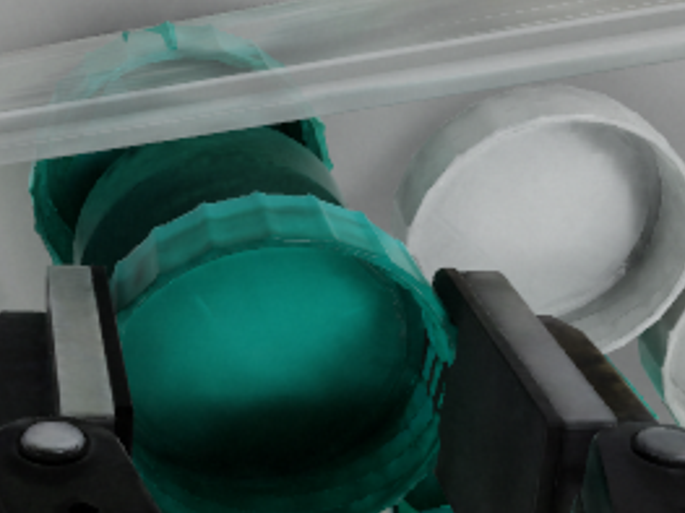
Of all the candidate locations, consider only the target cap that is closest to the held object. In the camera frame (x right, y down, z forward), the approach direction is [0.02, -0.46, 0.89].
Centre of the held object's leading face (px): x=257, y=342
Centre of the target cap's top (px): x=221, y=288
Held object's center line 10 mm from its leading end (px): x=271, y=392
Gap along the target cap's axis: 23.2 mm
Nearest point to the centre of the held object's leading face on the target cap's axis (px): x=244, y=388
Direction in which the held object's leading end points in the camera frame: [0.01, -0.47, 0.88]

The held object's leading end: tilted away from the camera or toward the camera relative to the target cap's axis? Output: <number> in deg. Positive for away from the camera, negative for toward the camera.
-0.6

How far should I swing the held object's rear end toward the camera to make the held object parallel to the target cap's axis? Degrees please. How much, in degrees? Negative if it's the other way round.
0.6
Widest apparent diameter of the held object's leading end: 351 px
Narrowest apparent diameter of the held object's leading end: 290 px
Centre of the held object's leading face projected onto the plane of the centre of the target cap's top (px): x=232, y=246

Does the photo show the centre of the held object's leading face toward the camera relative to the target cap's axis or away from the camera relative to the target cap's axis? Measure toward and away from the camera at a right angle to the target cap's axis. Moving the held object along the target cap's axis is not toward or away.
Toward

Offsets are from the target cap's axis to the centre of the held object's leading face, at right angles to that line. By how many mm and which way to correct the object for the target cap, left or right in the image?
2.7 mm left

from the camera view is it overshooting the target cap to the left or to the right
to the right
